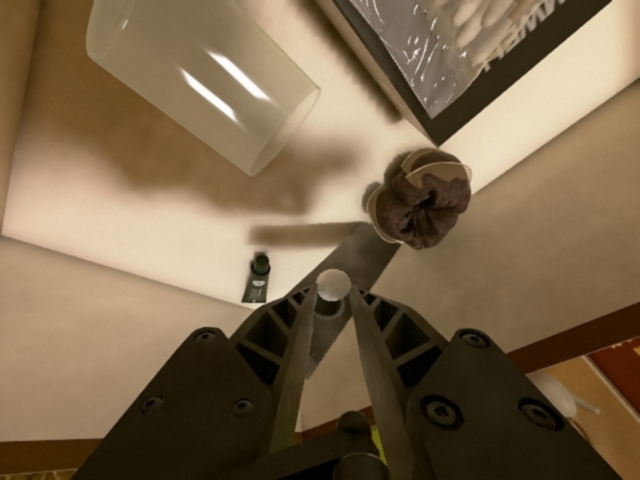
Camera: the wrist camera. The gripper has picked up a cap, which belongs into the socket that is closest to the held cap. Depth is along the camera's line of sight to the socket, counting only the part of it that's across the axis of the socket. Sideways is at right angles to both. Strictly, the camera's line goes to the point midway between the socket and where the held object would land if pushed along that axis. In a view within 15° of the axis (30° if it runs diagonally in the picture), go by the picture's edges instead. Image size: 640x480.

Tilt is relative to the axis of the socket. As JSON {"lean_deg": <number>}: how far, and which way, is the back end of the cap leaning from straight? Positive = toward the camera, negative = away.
{"lean_deg": 34}
